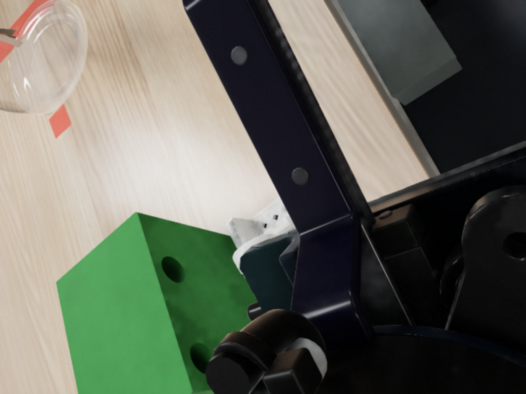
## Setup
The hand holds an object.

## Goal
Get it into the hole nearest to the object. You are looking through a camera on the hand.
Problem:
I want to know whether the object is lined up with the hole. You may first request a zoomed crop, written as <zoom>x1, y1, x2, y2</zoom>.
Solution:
<zoom>150, 260, 260, 370</zoom>
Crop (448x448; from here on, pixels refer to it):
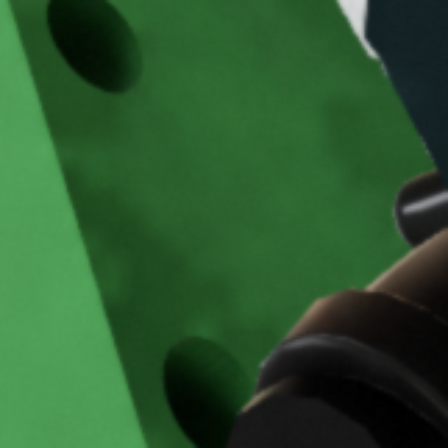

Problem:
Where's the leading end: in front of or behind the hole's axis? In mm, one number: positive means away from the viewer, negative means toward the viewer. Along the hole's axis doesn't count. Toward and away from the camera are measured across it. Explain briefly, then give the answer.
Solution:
Leading end at [404, 221], hole at [214, 399]
Gap along the axis ≈ 27.1 mm
Pushed straight in, it lands at [208, 355]
Its miss has a component of 18.5 px away from the viewer
Scale that way ≈ 6.33 px/mm
Offset = 18.5 / 6.33 = 2.9 mm
=> 2.9

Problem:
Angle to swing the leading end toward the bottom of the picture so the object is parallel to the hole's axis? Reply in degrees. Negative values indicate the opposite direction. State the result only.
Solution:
13
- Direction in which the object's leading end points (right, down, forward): [-0.83, 0.37, 0.43]
